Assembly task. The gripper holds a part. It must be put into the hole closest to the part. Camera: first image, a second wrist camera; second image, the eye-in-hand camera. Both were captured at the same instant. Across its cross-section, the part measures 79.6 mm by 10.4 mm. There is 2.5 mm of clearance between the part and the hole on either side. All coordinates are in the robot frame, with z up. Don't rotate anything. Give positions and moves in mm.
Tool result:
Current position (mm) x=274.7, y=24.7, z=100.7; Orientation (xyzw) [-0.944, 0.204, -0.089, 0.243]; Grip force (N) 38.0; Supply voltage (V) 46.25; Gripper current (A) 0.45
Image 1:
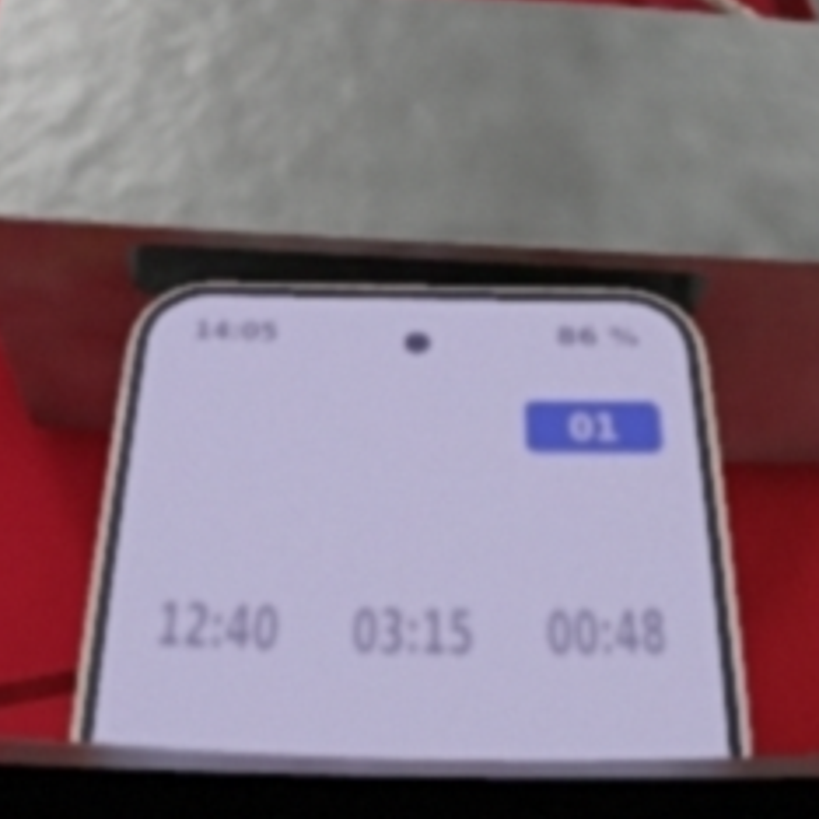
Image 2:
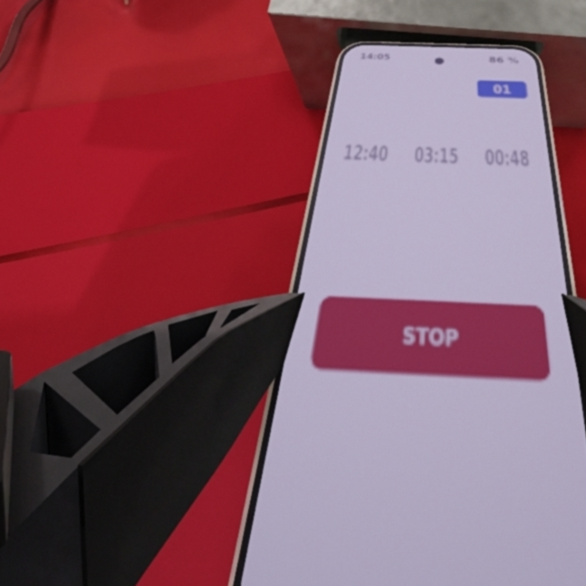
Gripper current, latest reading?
0.45 A
